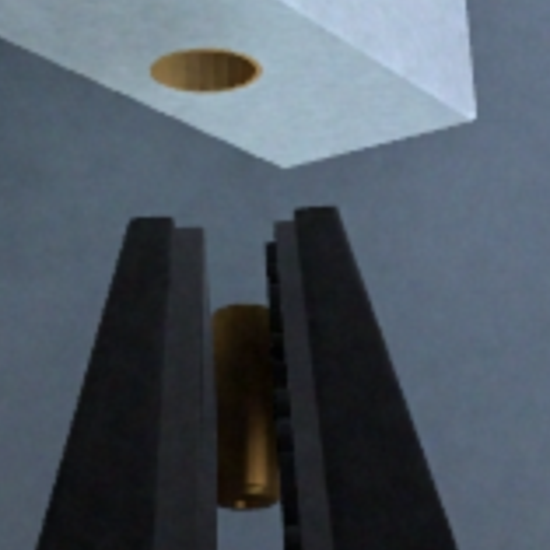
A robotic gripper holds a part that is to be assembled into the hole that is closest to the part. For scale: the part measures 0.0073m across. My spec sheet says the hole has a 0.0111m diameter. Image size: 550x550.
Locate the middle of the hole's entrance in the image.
(206, 71)
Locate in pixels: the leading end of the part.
(244, 312)
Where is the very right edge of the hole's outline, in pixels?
(256, 71)
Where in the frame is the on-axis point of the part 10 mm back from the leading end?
(245, 407)
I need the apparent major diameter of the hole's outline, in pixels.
99
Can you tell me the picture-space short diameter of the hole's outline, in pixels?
40
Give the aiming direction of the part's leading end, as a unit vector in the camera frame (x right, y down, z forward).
[-0.02, -0.85, 0.53]
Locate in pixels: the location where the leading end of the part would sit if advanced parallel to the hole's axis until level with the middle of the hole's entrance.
(241, 79)
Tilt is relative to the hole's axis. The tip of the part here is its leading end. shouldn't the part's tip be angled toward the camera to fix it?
yes
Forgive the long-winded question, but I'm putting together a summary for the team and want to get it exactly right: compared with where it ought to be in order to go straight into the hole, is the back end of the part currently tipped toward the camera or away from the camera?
Toward
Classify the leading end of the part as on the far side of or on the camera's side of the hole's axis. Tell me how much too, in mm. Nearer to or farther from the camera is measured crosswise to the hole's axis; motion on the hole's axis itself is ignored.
2 mm to the far side
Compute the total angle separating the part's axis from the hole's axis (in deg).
6
